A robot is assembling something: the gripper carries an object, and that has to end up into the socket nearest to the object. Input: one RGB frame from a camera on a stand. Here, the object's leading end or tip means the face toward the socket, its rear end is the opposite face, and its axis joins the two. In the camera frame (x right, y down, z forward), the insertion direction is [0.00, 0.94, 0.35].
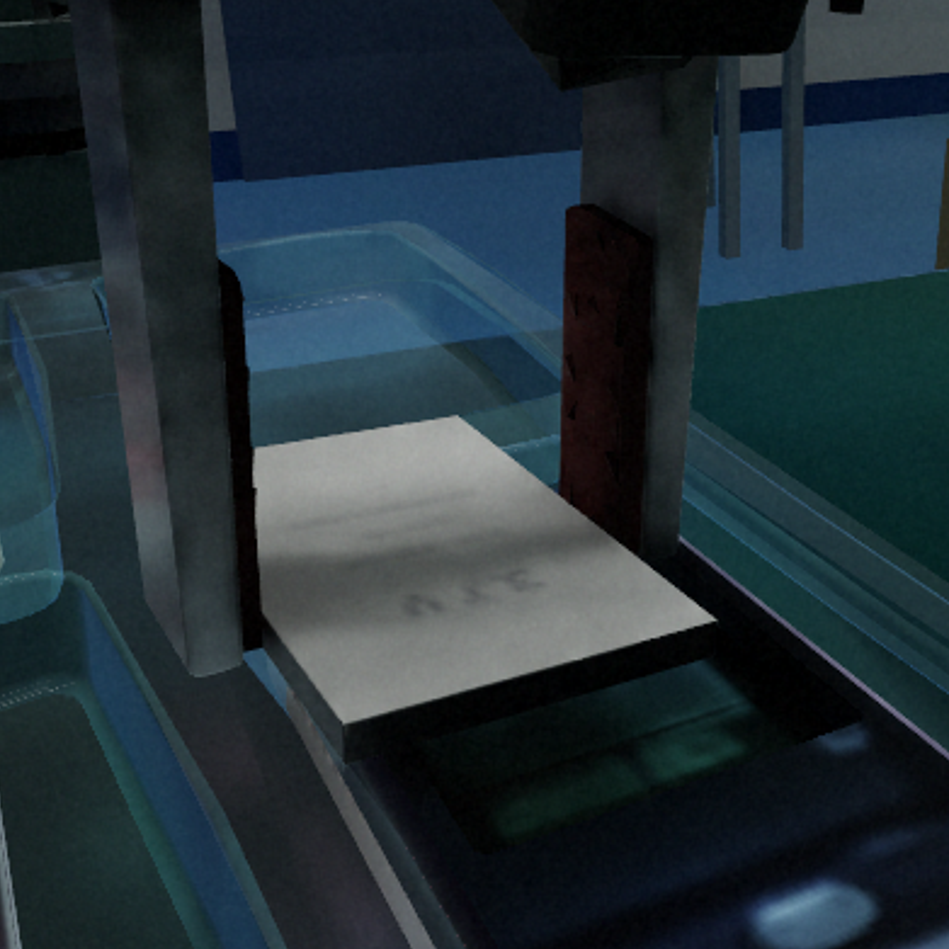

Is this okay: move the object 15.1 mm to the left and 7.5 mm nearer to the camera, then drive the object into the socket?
Not yet. That move goes the wrong way. Swing the object's rear end 4.4° to the left, pivoting on its leading end. Turn it 4.4° clockwise, as seen from its rear end. Move the object 15.1 mm to the right and 7.5 mm nearer to the camera. Then guide it straight in.

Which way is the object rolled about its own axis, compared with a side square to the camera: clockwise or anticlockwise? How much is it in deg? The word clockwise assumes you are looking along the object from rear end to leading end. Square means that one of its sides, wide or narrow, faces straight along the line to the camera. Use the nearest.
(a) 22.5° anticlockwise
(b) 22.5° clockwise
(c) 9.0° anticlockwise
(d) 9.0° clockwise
a

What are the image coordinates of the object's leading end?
(413, 570)

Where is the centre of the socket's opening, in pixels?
(549, 632)

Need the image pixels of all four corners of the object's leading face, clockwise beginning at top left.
(155, 496), (457, 444), (715, 656), (344, 766)

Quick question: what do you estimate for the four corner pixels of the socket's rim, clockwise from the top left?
(285, 560), (594, 487), (873, 720), (476, 862)

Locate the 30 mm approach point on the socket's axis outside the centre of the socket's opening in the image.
(534, 393)

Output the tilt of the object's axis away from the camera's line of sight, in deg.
62.7

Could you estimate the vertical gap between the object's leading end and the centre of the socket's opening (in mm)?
6.0

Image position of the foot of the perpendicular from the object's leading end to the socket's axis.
(546, 586)

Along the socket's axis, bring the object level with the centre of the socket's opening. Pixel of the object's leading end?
(417, 615)
